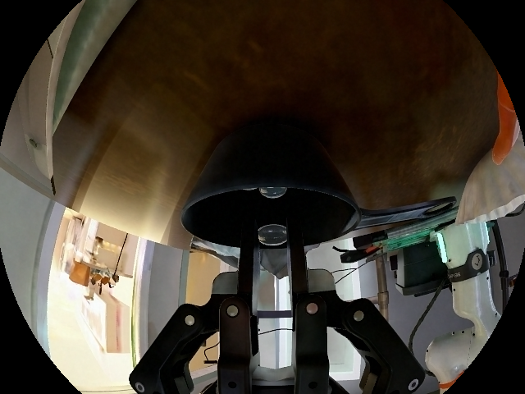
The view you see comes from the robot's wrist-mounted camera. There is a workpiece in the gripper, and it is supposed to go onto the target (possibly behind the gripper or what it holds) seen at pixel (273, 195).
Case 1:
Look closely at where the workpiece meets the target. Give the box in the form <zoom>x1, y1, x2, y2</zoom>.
<zoom>220, 160, 340, 280</zoom>
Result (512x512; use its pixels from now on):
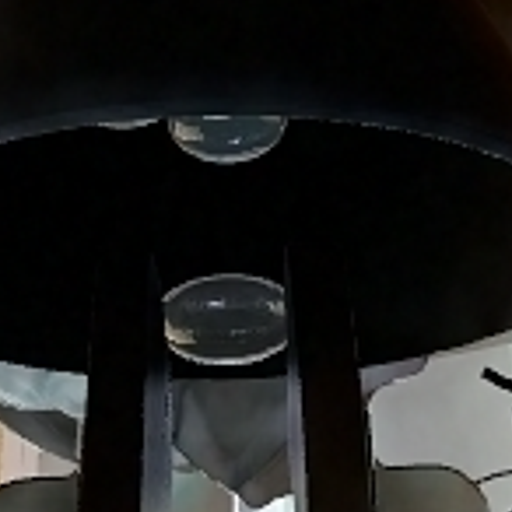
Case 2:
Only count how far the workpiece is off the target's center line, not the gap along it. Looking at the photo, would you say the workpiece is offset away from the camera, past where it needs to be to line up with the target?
No
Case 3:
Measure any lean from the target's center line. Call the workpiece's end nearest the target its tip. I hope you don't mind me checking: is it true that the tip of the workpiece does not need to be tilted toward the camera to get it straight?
No
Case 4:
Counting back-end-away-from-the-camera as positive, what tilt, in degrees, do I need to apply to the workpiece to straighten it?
3 degrees
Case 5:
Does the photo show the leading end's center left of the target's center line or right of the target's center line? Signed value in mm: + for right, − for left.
-0.6
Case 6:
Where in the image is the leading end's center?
(226, 294)
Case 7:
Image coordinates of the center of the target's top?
(228, 150)
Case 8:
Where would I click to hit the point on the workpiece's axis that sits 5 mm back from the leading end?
(228, 329)
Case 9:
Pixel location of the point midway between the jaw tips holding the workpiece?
(224, 288)
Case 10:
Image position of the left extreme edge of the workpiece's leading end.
(159, 296)
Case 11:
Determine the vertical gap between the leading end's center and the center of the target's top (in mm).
26.3
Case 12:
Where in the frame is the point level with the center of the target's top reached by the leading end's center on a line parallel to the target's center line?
(223, 124)
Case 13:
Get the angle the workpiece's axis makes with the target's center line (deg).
3
